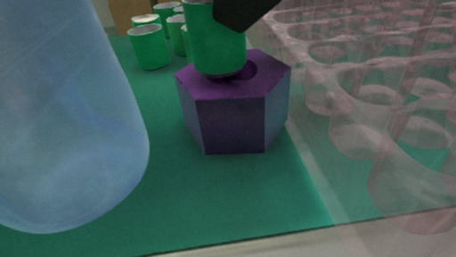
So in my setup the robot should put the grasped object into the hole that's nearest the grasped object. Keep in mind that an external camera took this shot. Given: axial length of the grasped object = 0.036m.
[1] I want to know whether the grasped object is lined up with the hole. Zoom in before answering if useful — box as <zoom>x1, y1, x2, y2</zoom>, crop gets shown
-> <zoom>160, 0, 300, 140</zoom>
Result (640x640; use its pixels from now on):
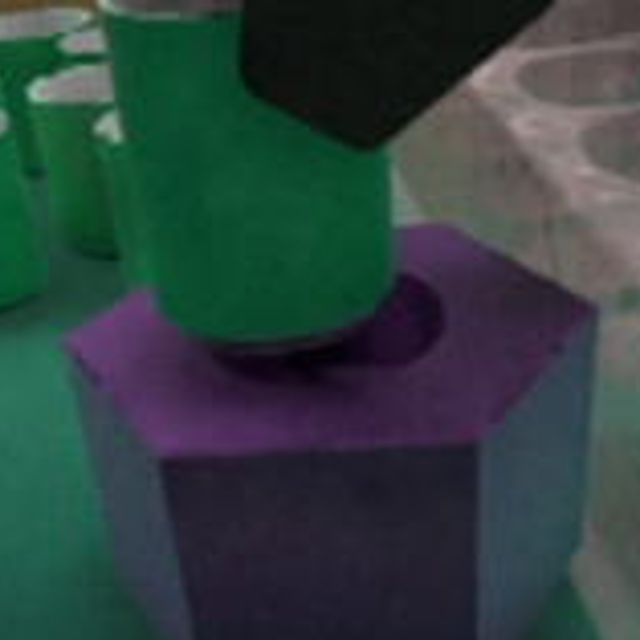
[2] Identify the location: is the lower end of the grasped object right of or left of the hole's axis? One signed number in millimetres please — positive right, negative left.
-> -5.4
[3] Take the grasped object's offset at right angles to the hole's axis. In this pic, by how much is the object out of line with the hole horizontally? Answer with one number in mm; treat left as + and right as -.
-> +5.4 mm
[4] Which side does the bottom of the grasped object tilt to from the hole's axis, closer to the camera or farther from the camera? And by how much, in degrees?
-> 0°
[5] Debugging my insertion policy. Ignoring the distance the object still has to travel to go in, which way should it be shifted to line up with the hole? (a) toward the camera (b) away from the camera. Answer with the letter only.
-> b
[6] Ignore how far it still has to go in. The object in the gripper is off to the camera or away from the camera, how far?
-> To the camera, 3.4 mm.
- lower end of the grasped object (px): [277, 309]
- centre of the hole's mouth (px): [324, 320]
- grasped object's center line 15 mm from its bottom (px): [263, 183]
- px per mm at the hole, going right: 8.2
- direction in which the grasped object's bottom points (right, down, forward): [0.09, 0.77, 0.63]
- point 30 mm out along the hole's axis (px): [302, 59]
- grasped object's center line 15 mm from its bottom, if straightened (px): [263, 183]
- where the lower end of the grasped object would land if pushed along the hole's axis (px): [280, 337]
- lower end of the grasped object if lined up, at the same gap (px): [322, 292]
